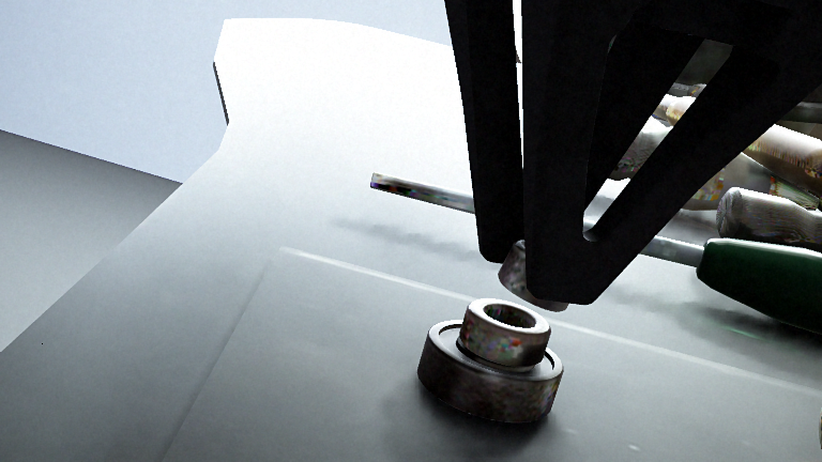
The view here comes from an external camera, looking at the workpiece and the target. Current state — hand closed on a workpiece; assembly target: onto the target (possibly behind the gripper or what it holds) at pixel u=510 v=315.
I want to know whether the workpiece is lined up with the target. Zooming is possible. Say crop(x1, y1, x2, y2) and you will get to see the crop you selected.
crop(450, 220, 640, 410)
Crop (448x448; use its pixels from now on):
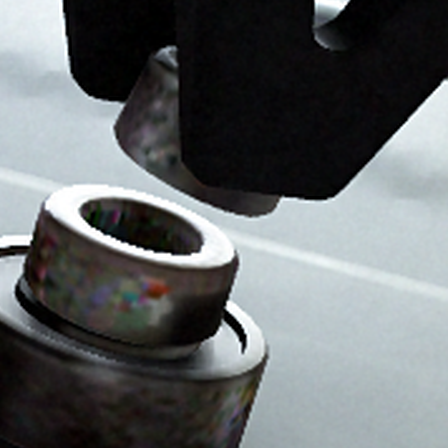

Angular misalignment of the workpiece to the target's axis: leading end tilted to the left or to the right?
left

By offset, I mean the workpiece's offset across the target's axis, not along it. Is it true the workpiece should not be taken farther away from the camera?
No

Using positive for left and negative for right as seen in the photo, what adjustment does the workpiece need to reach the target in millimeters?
+2.8 mm

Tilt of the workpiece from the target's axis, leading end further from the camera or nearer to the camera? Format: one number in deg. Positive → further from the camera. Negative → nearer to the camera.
-5

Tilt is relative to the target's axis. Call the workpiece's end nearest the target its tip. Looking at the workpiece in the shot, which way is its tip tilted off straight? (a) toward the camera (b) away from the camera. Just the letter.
a

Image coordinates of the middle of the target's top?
[142, 225]

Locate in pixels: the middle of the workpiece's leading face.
[190, 175]

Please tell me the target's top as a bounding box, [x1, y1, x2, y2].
[43, 182, 242, 271]

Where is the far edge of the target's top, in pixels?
[152, 193]

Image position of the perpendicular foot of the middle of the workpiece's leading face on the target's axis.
[170, 132]

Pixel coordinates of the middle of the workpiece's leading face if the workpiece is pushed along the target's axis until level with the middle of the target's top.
[161, 272]
